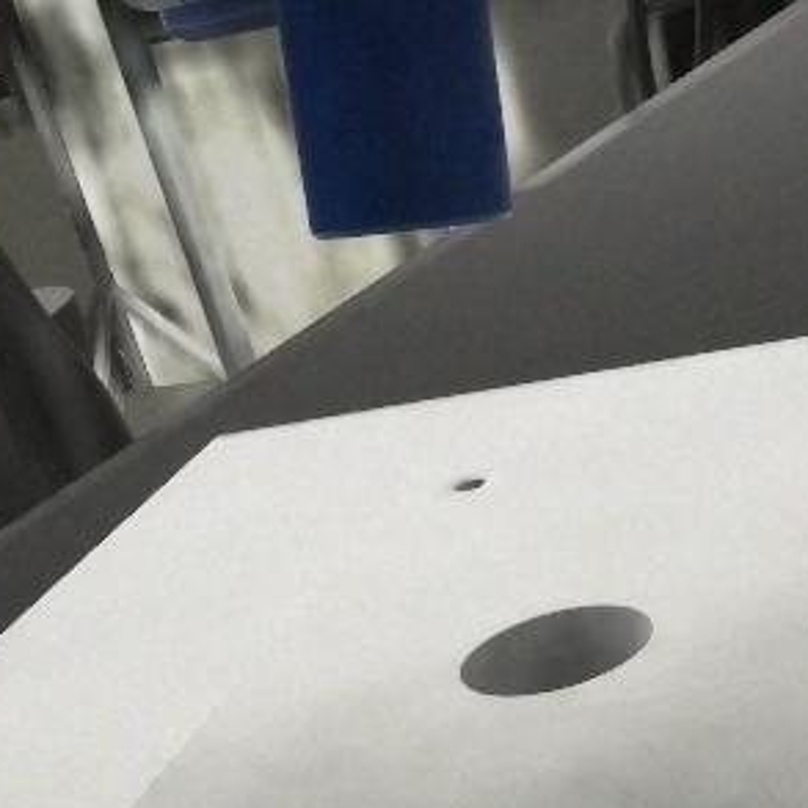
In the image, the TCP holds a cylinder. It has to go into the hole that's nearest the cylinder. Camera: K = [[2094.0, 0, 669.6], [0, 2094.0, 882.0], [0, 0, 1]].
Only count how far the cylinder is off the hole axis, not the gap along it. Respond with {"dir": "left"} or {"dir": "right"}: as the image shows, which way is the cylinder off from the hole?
{"dir": "left"}

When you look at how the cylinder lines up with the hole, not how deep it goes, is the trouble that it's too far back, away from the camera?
Yes

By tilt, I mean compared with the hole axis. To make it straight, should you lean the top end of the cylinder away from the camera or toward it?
toward

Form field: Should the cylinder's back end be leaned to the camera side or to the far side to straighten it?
The back end should be leaned 10° to the camera side.

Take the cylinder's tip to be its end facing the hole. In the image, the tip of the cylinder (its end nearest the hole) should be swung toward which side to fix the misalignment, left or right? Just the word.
right
